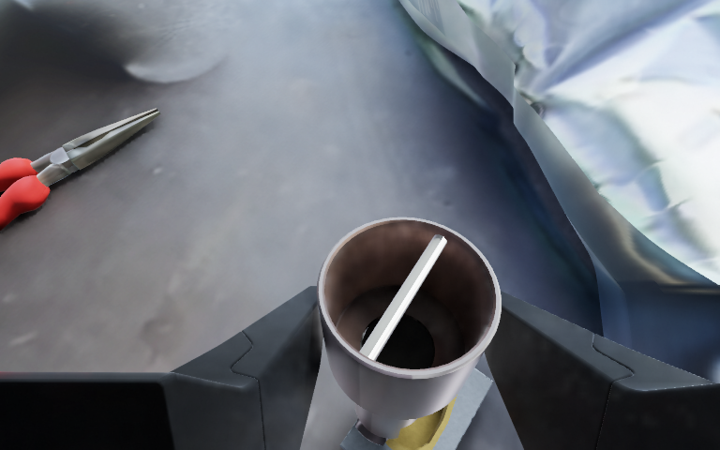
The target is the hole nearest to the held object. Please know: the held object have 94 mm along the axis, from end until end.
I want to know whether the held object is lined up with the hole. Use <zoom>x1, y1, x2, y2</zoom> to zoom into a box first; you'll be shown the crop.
<zoom>270, 160, 560, 450</zoom>
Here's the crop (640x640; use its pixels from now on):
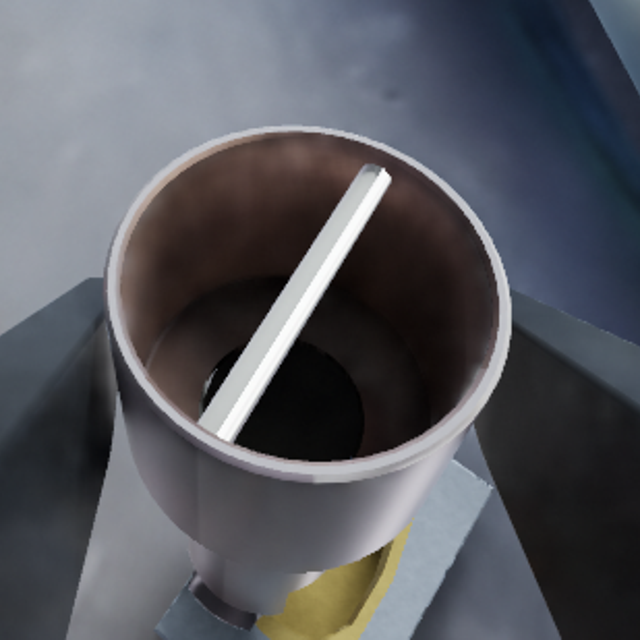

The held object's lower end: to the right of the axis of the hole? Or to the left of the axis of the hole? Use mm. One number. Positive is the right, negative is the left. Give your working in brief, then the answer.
Leading end at (260, 533), hole at (328, 539)
Gap along the axis ≈ 5.3 mm
Pushed straight in, it lands at (260, 536)
Its miss has a component of 67.6 px to the left
Scale that way ≈ 5.12 px/mm
Offset = 67.6 / 5.12 = 13.2 mm
So: -13.2

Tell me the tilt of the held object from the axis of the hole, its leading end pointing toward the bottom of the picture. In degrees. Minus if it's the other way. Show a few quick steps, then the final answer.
Leading end at (260, 533)
50 mm back along its center line: (277, 434)
If it were straight, that would be at (266, 497)
The difference has a component of 64.3 px toward the top of the picture
At about 7.39 px/mm, that's 64.3 / 7.39 = 8.7 mm
Its rear end leans asin(8.7 / 50) = 10° that way, so its leading end points toward the bottom of the picture
So: +10

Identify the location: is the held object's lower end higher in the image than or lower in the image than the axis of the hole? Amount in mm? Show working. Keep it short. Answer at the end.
Leading end at (260, 533), hole at (328, 539)
Gap along the axis ≈ 5.3 mm
Pushed straight in, it lands at (260, 536)
Its miss has a component of 2.9 px toward the top of the picture
Scale that way ≈ 5.61 px/mm
Offset = 2.9 / 5.61 = 0.5 mm
So: higher, 0.5 mm
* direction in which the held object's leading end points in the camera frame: [0.01, 0.64, 0.77]
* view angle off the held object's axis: 16°
